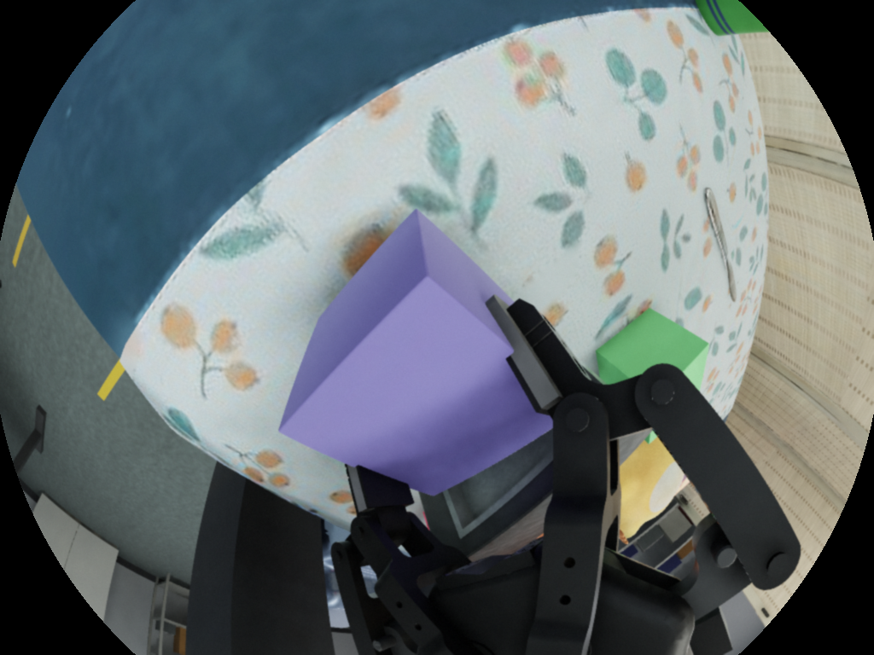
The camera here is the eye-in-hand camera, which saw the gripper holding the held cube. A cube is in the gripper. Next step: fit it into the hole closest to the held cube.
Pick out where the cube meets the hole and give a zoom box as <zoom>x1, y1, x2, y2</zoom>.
<zoom>290, 245, 700, 655</zoom>
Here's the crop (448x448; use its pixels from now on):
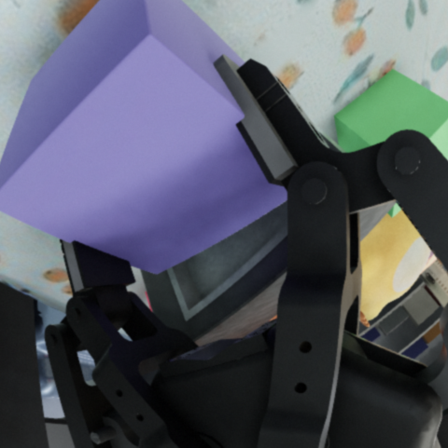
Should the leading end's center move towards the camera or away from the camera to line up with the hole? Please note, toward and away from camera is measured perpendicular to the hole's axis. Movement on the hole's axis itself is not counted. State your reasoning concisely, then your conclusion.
Leading end at (209, 166), hole at (213, 198)
Gap along the axis ≈ 10.6 mm
Pushed straight in, it lands at (226, 173)
Its miss has a component of 3.0 px towards the camera
Scale that way ≈ 1.58 px/mm
Offset = 3.0 / 1.58 = 1.9 mm
Answer: Away
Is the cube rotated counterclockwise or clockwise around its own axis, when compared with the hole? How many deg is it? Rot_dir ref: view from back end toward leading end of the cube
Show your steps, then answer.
Across its leading end, its midline runs from (150, 207) to (278, 113)
Matched to the hole, that would run from (152, 219) to (270, 103)
So it's rolled about 12° clockwise
Answer: Clockwise, 12°
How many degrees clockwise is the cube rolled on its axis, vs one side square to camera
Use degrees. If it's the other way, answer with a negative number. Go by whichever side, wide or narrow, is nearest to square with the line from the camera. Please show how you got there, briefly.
Across its leading end, its midline runs from (150, 207) to (278, 113)
Square to the camera, that would run from (160, 235) to (255, 95)
So it's rolled about 29° clockwise
Answer: 29
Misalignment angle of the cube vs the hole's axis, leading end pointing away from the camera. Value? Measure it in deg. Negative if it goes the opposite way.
1
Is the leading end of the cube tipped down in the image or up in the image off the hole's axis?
Down
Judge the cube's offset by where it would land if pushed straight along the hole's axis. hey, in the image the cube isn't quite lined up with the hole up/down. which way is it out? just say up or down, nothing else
up
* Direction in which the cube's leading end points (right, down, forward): [0.71, 0.55, 0.45]
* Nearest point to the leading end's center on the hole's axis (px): (195, 192)
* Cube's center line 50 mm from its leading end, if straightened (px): (104, 119)
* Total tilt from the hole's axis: 8°
